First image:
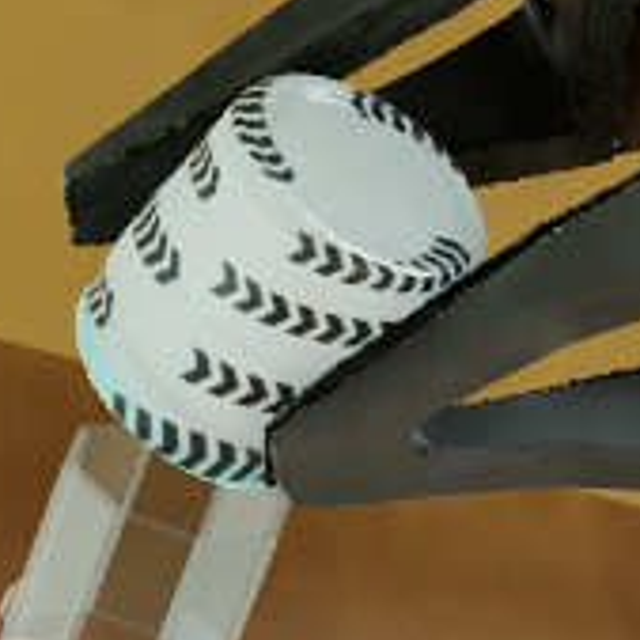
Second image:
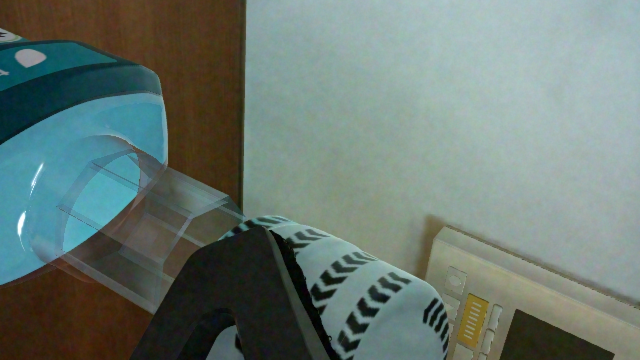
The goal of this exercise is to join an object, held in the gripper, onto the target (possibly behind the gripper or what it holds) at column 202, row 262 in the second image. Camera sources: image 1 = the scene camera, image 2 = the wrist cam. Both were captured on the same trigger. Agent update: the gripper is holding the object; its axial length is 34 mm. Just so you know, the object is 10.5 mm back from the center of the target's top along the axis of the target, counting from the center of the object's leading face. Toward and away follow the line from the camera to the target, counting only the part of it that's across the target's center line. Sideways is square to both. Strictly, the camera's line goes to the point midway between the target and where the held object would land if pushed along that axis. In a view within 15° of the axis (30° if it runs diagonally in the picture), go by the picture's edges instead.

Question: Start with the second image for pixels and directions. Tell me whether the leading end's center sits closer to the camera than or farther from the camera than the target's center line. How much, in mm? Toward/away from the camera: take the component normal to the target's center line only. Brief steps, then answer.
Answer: The second image: leading end at (250, 299), target at (202, 262)
The first image: leading end at (199, 383), target at (178, 482)
Let g be the gap along the axis, d the offset away from the second image's camera, and s the offset downward in the second image
s ≈ 1.7 mm
In the second image it looks 10.8 mm out along the axis: 0.87 g + 0.5 d = 10.8
In the first image it looks -1.7 mm across the axis (right is positive): -0.78 d + 0.62 s = -1.7
Solving: g = 10.4 mm, d = 3.5 mm
=> farther, 3.5 mm

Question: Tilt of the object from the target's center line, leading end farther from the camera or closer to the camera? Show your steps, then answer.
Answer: If it were straight, the object would be seen about 65° from end-on
It's seen about 46° from end-on
Its rear end leans 65 - 46 = 19° closer to the camera, so its leading end points farther from the camera
=> farther
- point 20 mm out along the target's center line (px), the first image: (237, 326)
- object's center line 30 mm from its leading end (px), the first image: (346, 199)
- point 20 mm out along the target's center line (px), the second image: (290, 310)
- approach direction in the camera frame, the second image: [-0.83, -0.36, 0.41]
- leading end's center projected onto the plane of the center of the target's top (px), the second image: (206, 275)
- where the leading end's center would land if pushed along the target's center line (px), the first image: (169, 464)
